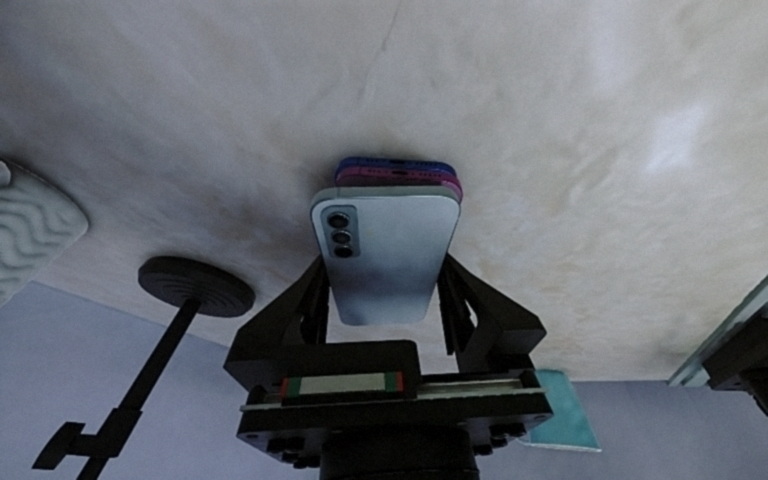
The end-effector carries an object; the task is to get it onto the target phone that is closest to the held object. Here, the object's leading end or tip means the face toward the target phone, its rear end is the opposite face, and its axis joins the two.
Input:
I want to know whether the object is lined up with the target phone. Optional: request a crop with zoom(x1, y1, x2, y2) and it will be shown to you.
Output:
zoom(220, 50, 530, 360)
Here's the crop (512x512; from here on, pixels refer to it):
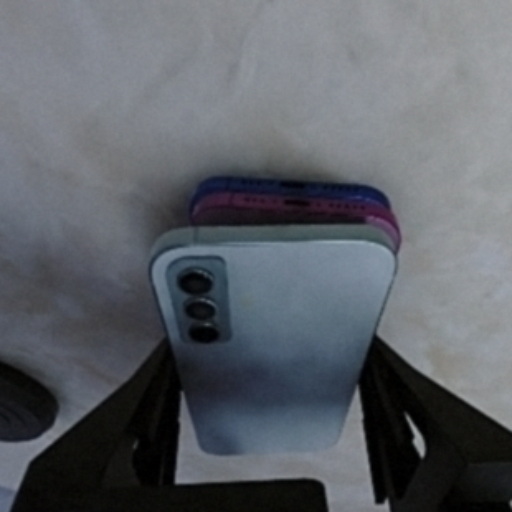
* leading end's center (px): (270, 367)
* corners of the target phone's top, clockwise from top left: (182, 202), (410, 218), (340, 422), (219, 411)
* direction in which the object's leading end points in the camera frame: [-0.05, -0.77, 0.64]
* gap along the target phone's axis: 17 mm
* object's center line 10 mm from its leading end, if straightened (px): (267, 389)
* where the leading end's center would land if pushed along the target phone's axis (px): (273, 333)
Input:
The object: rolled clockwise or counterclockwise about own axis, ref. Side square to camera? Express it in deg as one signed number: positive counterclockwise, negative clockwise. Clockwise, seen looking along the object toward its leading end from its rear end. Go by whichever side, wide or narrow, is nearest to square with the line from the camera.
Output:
-3
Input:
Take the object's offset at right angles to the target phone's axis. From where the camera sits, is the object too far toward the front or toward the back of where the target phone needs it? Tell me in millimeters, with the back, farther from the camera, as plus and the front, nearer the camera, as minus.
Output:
-8 mm
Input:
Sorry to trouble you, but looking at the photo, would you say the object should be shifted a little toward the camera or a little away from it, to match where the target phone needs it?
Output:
away
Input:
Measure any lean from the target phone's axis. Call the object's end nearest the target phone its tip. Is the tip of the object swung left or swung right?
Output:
It's swung left.
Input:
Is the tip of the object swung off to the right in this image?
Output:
No.
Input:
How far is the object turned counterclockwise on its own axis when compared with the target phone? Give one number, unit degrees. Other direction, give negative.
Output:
0
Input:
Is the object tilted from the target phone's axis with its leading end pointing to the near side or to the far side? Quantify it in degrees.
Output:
far side, 1°
